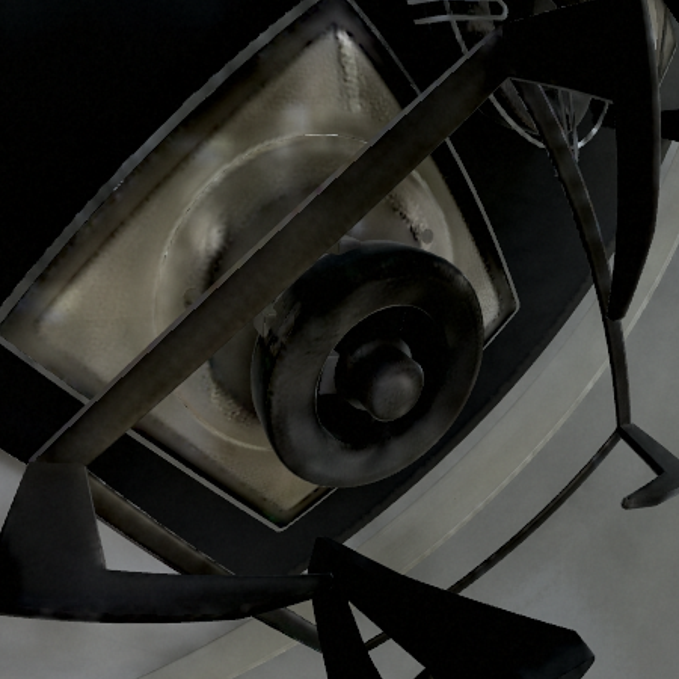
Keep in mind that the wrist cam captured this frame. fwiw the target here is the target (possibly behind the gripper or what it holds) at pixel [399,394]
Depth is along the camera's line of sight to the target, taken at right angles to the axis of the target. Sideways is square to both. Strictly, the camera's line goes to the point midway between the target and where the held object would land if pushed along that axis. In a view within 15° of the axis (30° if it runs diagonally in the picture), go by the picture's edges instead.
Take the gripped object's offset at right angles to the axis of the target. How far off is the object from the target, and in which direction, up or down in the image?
1.6 mm down
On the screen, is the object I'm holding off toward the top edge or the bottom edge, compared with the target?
bottom
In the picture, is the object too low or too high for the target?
It's too low in the picture.
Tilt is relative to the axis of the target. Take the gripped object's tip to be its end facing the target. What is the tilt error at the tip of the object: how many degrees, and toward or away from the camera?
8° away from the camera
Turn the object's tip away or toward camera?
toward
